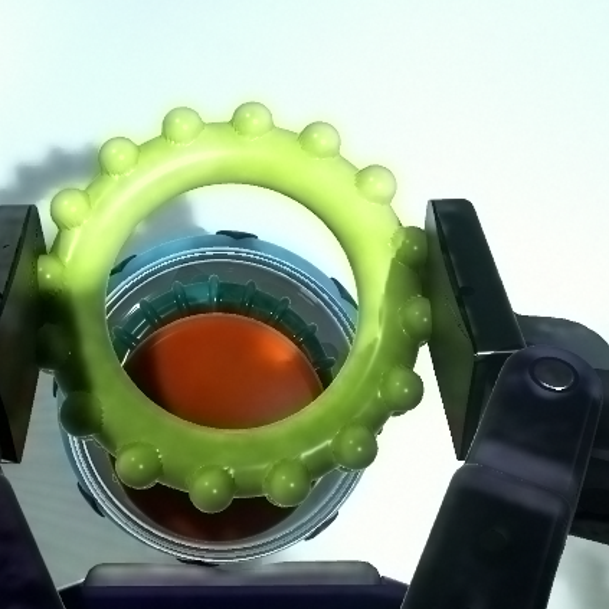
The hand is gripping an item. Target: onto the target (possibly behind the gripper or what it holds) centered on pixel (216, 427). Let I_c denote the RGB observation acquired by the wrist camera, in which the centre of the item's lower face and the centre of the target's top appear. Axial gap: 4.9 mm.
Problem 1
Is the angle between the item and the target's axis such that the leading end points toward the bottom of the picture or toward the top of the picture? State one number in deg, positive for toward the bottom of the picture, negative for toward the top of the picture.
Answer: 7

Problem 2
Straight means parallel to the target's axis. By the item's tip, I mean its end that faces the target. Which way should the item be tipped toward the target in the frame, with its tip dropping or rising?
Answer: rising

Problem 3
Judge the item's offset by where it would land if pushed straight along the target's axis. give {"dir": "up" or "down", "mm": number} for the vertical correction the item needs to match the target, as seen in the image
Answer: {"dir": "down", "mm": 20.4}

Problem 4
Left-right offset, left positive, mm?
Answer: -2.6 mm

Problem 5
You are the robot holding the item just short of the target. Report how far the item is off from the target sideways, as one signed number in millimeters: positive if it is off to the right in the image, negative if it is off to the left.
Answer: +2.6 mm

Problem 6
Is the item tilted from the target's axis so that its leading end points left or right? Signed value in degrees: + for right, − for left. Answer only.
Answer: 0

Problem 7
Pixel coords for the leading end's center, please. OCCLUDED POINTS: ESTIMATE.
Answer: (231, 310)

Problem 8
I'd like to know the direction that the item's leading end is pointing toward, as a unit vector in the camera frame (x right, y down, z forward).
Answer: [0.01, 0.24, 0.97]

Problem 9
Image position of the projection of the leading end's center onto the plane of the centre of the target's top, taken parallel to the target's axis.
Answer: (231, 311)

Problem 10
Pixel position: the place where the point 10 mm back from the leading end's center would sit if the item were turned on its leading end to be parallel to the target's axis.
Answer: (232, 307)
